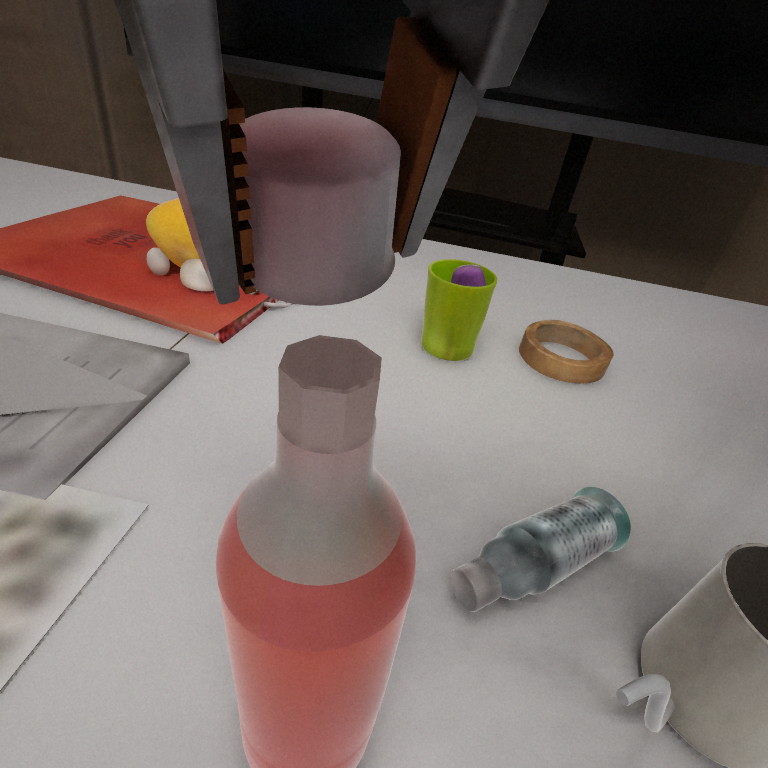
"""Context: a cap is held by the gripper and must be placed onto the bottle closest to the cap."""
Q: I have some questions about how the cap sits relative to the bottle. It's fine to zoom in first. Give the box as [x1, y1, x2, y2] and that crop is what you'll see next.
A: [130, 60, 560, 490]
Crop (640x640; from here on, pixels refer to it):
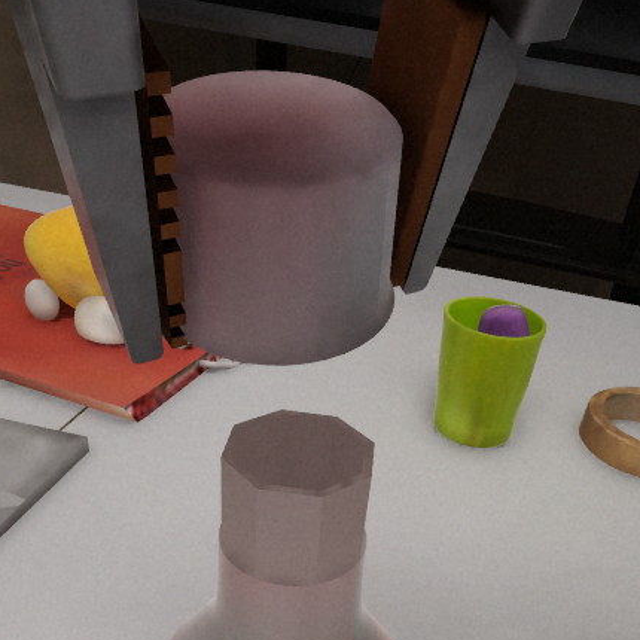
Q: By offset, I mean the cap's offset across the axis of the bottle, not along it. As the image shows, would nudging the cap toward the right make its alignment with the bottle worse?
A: No
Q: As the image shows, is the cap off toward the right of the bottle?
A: No
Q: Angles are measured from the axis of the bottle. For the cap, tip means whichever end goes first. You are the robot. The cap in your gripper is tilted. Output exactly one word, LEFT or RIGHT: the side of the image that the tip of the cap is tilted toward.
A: RIGHT
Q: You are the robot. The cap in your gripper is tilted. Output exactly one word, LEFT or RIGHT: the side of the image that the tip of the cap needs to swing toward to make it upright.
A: LEFT
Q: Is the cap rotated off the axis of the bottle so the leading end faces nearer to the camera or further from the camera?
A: further
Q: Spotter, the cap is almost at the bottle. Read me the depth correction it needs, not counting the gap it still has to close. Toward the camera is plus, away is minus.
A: +1.0 mm
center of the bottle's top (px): [300, 449]
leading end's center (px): [278, 290]
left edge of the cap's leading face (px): [159, 285]
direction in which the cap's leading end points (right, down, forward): [-0.07, 0.65, 0.75]
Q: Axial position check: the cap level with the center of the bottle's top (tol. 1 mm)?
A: no
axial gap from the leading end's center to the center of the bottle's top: 25.0 mm
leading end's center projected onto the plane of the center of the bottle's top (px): [271, 444]
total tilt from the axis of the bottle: 13 degrees
